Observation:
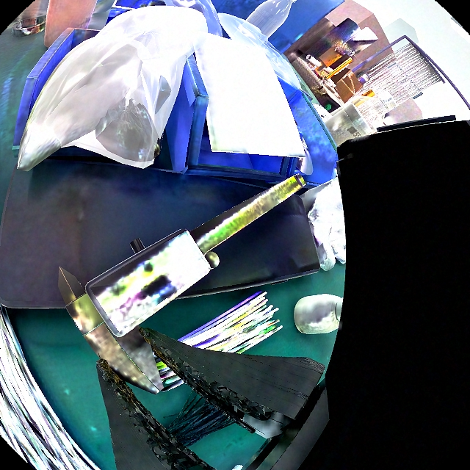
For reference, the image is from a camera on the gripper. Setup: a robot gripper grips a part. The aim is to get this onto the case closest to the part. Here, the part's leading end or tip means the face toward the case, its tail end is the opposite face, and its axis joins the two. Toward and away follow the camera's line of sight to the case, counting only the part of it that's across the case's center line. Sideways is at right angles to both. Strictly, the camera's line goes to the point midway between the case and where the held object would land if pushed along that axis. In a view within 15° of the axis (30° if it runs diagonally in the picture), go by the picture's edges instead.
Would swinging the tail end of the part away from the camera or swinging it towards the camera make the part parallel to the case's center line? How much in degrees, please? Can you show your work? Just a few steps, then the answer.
Leading end at (240, 223)
10 mm back along its center line: (249, 218)
If it were straight, that would be at (249, 218)
The difference has a component of 0.0 px away from the camera
At about 0.99 px/mm, that's 0.0 / 0.99 = 0.0 mm
Its tail end leans asin(0.0 / 10) = 0° that way
Answer: 0 deg

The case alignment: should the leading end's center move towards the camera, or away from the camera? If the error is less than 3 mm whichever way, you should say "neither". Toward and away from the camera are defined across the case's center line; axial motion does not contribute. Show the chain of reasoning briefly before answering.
Leading end at (240, 223), case at (203, 227)
Gap along the axis ≈ 24.2 mm
Pushed straight on, it lands at (223, 234)
Its miss has a component of 12.3 px away from the camera
Scale that way ≈ 1.0 px/mm
Offset = 12.3 / 1.0 = 12.3 mm
Answer: towards

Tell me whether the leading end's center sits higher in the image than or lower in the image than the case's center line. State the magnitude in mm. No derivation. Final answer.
lower, 13.6 mm
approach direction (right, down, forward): [-0.57, 0.32, 0.76]
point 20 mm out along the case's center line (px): (216, 217)
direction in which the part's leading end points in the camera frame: [-0.57, 0.32, 0.76]
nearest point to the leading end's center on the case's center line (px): (219, 215)
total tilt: 0 deg
